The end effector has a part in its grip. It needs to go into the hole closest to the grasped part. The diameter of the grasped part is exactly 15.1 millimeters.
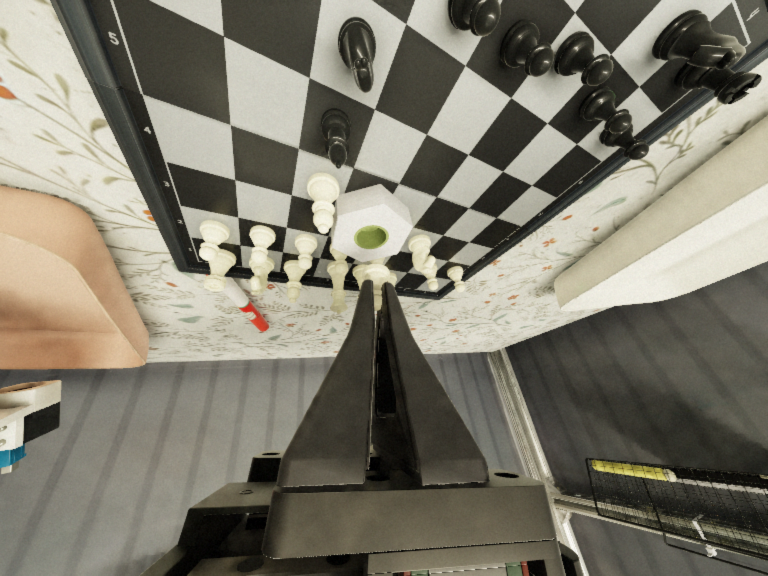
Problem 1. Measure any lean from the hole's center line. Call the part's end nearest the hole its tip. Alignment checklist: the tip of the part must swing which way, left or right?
left

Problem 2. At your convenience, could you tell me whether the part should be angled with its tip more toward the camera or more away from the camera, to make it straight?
Toward

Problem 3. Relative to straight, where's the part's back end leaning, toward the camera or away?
It's leaning toward the camera.

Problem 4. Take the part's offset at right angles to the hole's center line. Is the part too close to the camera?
Yes.
